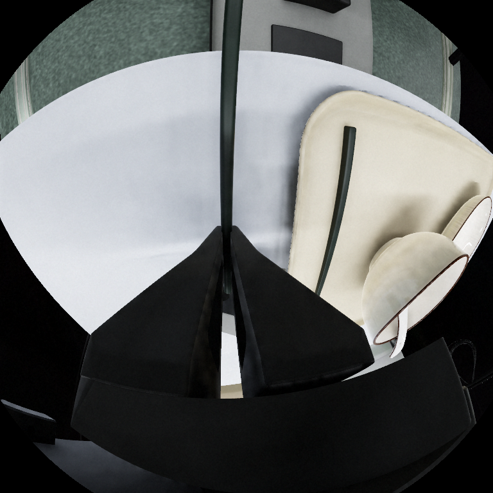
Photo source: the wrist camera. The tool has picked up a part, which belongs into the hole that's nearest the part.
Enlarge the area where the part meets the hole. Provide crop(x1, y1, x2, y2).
crop(180, 220, 280, 320)
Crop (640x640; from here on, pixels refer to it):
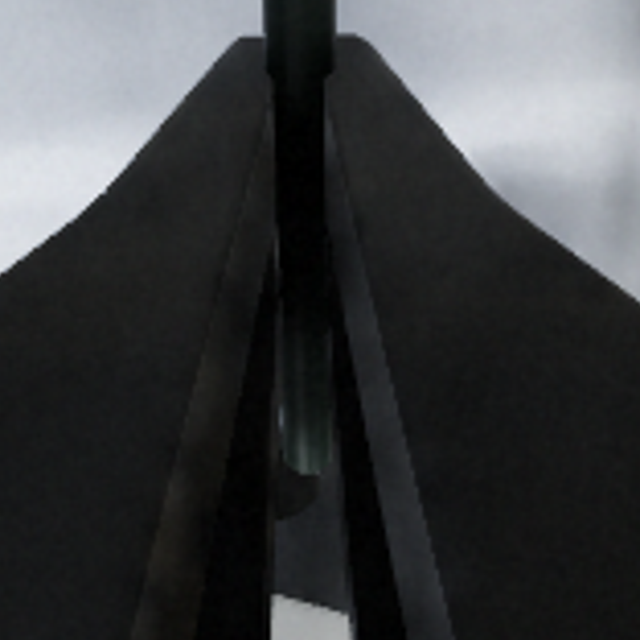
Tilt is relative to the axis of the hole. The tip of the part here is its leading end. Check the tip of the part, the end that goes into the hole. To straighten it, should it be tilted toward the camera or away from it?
Toward the camera
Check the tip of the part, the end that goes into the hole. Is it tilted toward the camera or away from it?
Away from it
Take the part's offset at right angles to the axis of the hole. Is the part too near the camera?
Yes
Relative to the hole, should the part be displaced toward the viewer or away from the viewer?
Away from the viewer
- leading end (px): (307, 459)
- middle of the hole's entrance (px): (275, 482)
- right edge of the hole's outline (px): (321, 473)
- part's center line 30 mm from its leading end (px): (301, 197)
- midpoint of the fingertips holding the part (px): (301, 102)
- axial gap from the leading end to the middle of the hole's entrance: 4 mm
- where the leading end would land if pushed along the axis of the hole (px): (312, 484)
